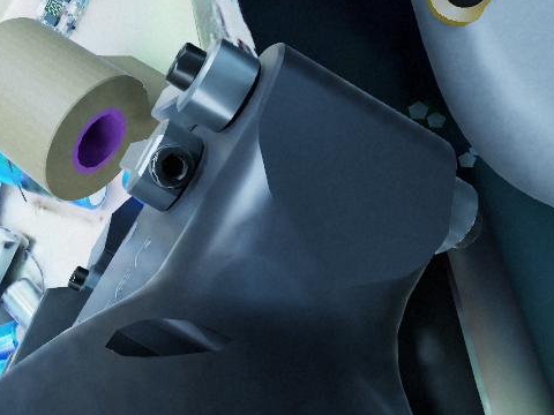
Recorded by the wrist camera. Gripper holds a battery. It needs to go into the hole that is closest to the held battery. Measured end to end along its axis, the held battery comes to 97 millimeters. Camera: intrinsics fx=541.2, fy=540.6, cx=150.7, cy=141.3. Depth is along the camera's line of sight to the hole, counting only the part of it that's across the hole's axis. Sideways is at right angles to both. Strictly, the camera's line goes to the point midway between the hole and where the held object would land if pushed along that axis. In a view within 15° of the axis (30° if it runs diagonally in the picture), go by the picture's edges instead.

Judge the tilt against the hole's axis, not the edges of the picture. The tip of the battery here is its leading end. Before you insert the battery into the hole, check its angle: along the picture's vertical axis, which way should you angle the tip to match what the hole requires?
Down
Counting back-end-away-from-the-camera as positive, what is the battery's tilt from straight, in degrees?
4 degrees
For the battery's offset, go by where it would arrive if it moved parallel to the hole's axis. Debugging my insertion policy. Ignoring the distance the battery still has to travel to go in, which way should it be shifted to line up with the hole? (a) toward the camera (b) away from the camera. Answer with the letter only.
a
